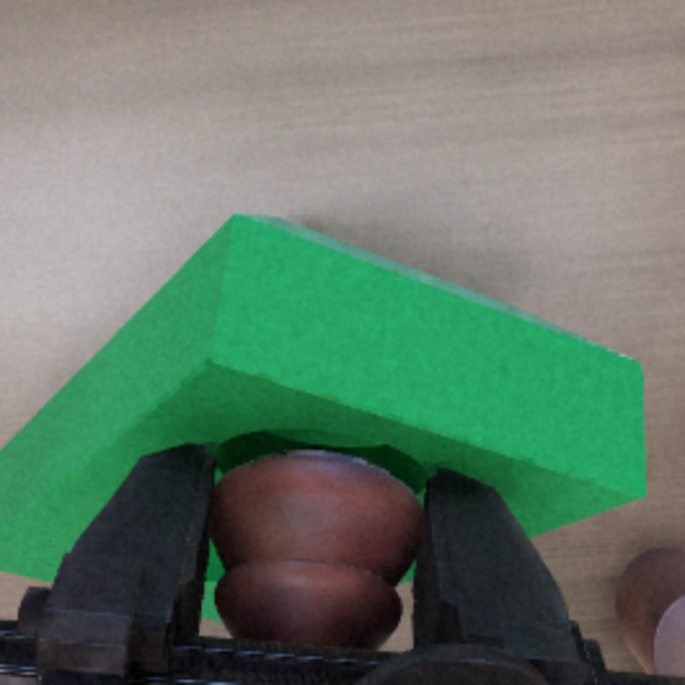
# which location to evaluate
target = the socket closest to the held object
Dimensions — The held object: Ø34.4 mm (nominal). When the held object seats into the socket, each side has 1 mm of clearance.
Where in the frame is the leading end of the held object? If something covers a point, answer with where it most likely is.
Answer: [318, 488]
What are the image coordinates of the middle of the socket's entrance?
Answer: [320, 471]
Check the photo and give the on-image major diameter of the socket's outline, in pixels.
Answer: 216
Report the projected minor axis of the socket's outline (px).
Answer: 76
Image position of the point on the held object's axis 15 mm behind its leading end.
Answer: [310, 578]
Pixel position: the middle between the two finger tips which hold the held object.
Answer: [315, 514]
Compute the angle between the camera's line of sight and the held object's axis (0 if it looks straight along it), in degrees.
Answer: 64.7
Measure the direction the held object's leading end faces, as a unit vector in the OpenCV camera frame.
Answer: [0.08, -0.79, 0.61]
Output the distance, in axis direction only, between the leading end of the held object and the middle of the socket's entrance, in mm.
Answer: 5.9
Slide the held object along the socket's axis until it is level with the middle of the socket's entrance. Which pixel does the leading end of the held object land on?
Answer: [322, 453]
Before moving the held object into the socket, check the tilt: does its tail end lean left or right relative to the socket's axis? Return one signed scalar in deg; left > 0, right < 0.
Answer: -0.9
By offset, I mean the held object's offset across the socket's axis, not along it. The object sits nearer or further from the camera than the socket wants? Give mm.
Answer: Nearer, 8.3 mm.
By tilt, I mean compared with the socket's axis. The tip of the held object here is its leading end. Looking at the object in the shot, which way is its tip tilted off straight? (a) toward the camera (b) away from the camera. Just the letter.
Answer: b
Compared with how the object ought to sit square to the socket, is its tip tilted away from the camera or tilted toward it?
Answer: Away from the camera
